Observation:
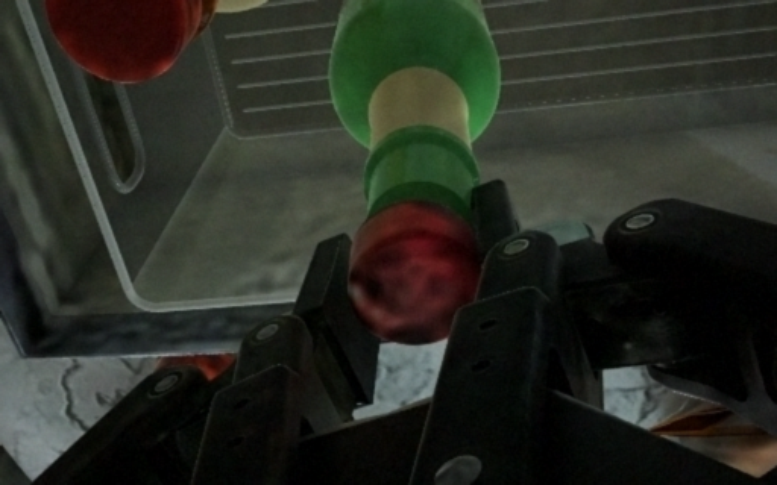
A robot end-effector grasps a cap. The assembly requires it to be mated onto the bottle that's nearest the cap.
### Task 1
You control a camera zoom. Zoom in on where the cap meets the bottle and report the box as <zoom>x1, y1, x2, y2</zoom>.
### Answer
<zoom>340, 160, 530, 350</zoom>
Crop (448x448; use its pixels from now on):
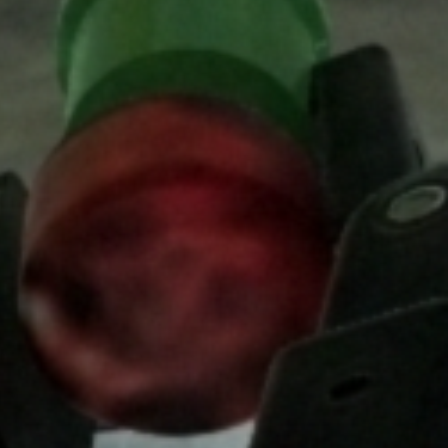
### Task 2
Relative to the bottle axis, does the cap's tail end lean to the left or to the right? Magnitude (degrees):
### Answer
4° right
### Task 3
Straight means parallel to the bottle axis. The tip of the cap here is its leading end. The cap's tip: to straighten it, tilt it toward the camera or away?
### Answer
Toward, by 2°.
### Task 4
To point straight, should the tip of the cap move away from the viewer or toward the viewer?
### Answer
toward
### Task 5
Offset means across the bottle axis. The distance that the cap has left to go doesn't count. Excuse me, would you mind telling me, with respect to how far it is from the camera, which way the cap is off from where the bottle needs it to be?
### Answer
Too far from the camera
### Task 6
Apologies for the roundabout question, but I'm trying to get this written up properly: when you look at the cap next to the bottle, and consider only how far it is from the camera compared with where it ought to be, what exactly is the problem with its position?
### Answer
It's too far from the camera
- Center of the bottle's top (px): [189, 162]
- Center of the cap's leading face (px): [175, 226]
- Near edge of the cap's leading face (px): [181, 90]
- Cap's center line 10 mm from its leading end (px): [182, 293]
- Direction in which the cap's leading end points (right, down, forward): [-0.02, -0.49, 0.87]
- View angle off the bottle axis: 31°
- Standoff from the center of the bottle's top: 7.2 mm
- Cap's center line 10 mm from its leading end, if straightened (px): [171, 297]
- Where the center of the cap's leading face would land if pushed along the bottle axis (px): [178, 180]
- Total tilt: 5°
